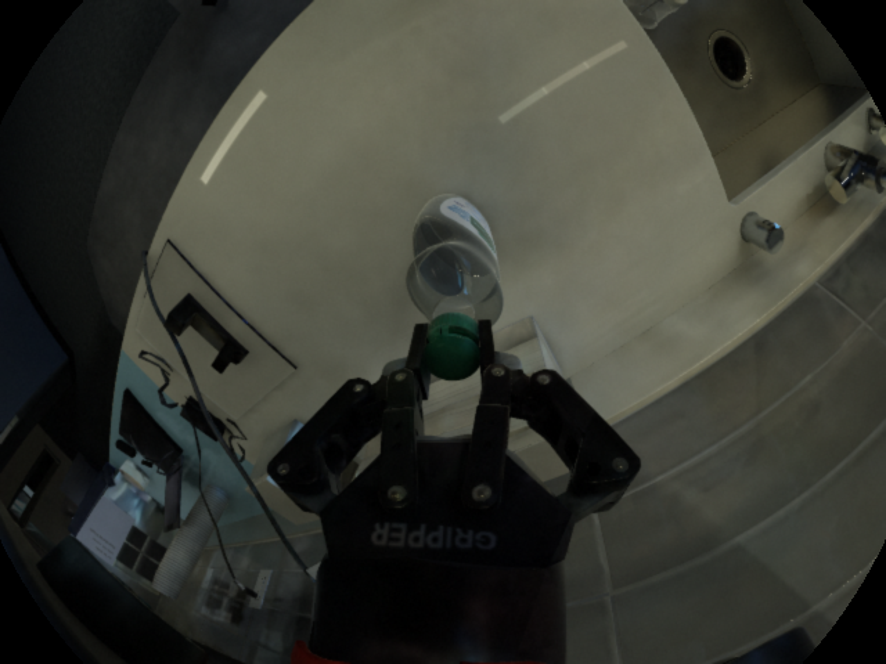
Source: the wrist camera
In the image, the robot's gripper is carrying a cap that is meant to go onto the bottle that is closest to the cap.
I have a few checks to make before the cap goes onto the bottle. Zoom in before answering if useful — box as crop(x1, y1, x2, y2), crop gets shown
crop(380, 250, 520, 390)
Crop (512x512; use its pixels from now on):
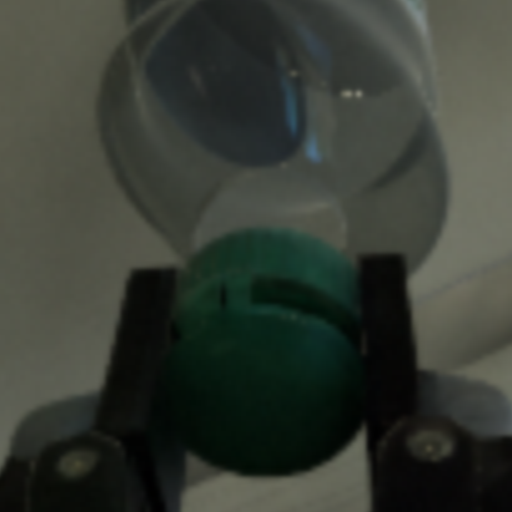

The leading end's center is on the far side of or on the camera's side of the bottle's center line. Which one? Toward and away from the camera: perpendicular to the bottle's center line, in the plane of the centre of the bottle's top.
far side

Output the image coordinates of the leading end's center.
x=269, y=313

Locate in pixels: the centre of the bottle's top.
x=271, y=233

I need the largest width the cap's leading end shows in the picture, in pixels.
201

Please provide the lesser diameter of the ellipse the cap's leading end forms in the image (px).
167

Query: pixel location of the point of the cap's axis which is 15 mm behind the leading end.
x=265, y=375

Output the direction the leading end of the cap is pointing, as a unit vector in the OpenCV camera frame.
[0.06, -0.55, 0.83]

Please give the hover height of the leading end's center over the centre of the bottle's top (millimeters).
14

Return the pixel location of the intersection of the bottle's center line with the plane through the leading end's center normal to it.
x=268, y=281

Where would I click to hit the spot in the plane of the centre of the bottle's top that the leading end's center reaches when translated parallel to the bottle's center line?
x=272, y=264
